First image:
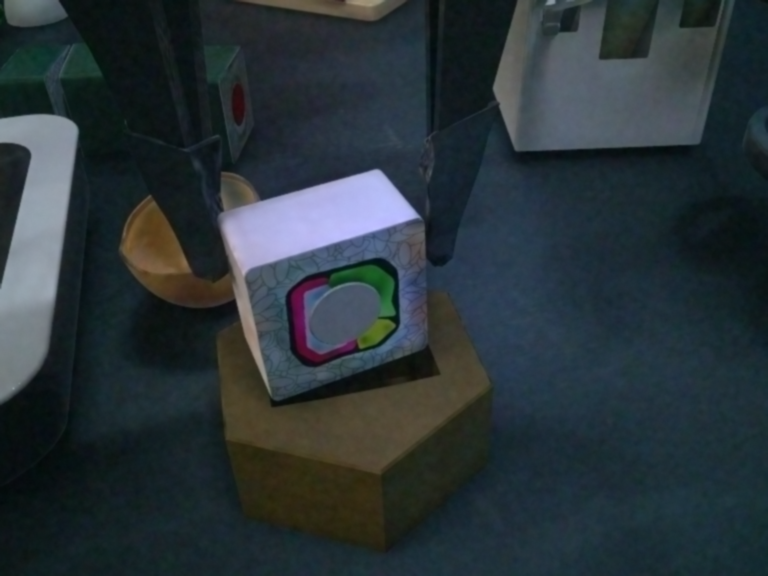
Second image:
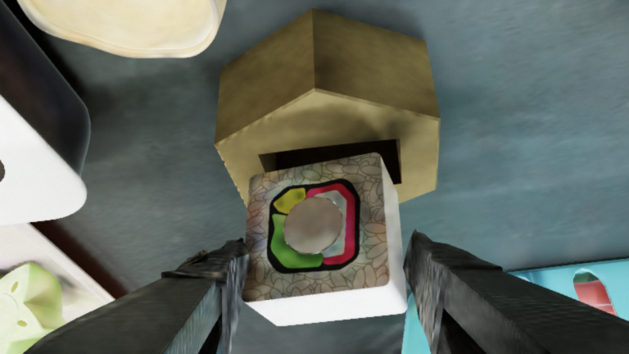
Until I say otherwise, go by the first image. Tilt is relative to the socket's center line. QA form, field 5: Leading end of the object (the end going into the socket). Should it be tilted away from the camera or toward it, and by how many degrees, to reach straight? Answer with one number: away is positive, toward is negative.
-2°

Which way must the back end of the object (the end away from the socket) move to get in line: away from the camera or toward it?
Away from the camera

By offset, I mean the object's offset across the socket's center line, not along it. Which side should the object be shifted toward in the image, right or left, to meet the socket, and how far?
Right, 2.5 mm

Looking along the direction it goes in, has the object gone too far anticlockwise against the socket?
Yes

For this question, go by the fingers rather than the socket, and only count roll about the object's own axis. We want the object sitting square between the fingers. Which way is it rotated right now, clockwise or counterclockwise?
Right now it's rotated counterclockwise, by 21°.
